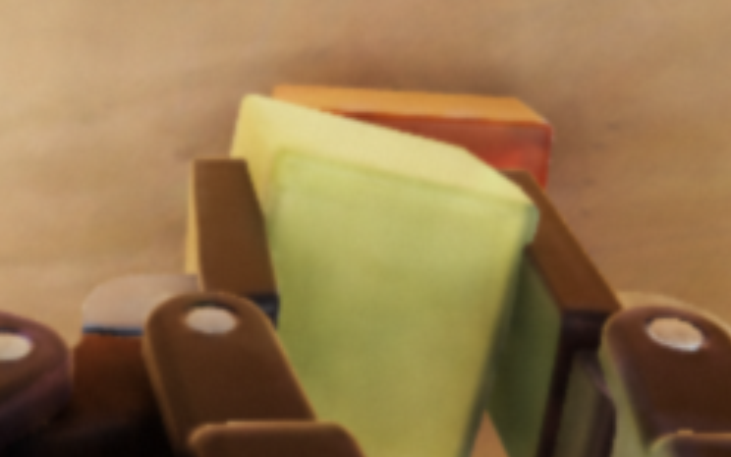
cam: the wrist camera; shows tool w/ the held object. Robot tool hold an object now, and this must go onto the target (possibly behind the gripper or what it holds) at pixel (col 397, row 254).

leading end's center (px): (326, 241)
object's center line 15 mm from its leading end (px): (334, 277)
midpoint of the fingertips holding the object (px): (347, 232)
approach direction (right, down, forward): [0.11, -0.19, 0.98]
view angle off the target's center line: 14 deg
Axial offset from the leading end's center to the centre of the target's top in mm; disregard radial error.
Unclear from nearly end-on: roughly 1 to 20 mm. A look from the side would help.
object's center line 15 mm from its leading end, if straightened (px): (332, 269)
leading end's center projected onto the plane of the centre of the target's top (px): (325, 233)
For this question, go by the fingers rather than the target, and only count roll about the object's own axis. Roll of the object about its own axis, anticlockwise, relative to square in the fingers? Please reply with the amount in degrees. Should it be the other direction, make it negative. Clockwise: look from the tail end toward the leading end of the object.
-8
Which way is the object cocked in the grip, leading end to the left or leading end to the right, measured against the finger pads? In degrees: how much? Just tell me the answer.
6 deg right
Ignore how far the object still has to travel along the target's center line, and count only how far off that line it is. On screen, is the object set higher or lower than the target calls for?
higher
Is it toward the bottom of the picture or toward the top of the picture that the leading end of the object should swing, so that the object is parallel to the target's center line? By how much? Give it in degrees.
4 deg down
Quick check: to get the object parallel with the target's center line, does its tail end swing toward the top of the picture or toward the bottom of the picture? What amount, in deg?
4 deg up
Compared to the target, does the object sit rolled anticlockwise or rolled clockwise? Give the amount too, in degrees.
9 deg clockwise
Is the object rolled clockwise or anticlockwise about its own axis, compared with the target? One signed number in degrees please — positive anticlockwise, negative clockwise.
-9
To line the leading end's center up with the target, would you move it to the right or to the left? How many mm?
9.5 mm right
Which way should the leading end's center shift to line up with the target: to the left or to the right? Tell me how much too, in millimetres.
9.5 mm right
